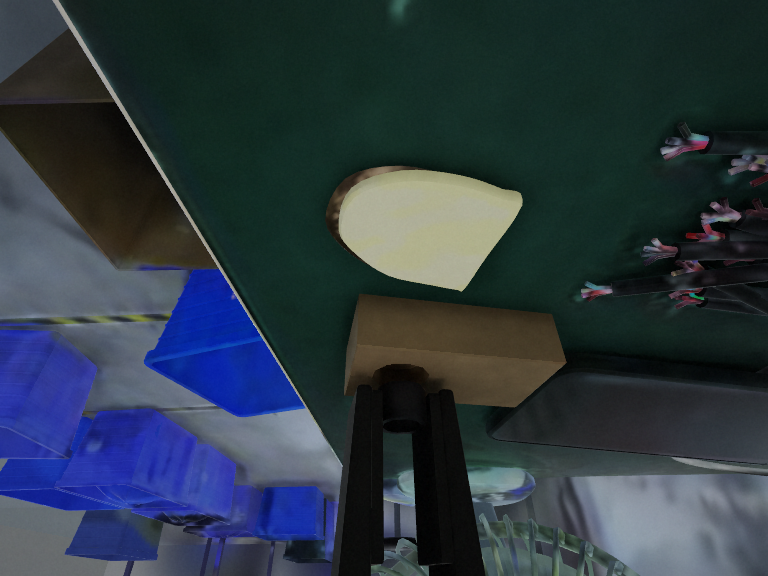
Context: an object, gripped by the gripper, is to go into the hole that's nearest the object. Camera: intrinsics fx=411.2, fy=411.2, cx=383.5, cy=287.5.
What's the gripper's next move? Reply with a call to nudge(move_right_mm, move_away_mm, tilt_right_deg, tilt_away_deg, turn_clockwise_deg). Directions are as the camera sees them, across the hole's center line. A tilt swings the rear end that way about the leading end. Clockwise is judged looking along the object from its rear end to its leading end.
nudge(0.2, -3.9, -1, 0, 0)
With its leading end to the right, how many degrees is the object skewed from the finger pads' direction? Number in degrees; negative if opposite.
0
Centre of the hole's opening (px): (400, 376)
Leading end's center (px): (400, 390)
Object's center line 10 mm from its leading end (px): (401, 423)
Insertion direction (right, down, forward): [0.00, -0.79, 0.61]
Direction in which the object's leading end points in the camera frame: [-0.02, -0.79, 0.61]
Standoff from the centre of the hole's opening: 2.7 mm
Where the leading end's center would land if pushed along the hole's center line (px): (400, 382)
